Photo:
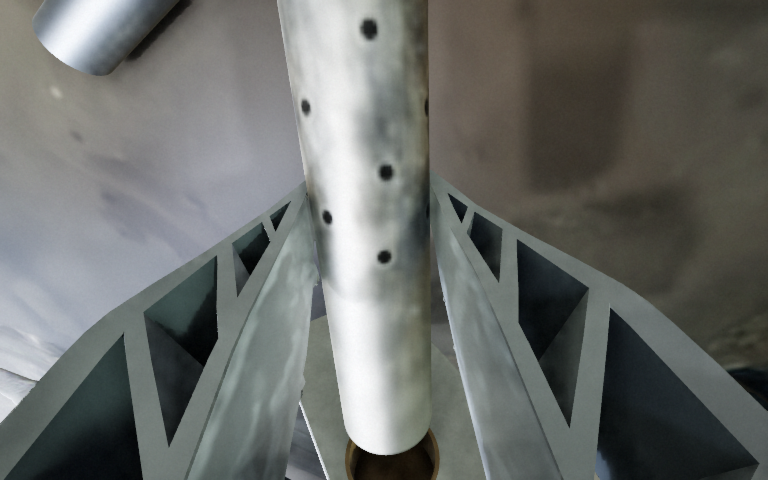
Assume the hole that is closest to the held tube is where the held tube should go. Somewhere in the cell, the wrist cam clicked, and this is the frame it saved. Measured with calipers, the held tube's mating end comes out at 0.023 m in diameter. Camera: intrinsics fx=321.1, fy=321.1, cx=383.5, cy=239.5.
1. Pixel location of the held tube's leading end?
[387, 412]
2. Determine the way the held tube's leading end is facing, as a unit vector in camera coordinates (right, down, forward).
[0.06, 0.92, 0.39]
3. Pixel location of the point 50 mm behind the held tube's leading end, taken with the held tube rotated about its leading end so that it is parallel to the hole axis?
[371, 254]
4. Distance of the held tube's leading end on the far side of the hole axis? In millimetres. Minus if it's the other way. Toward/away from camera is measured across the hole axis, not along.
0
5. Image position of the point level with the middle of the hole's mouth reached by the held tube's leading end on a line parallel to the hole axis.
[391, 452]
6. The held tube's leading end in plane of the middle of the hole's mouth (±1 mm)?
no
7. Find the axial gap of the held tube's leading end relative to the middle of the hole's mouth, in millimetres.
21 mm
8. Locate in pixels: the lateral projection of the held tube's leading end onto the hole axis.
[387, 413]
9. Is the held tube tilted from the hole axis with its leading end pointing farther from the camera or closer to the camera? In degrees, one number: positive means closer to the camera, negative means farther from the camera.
8
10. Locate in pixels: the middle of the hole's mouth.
[391, 453]
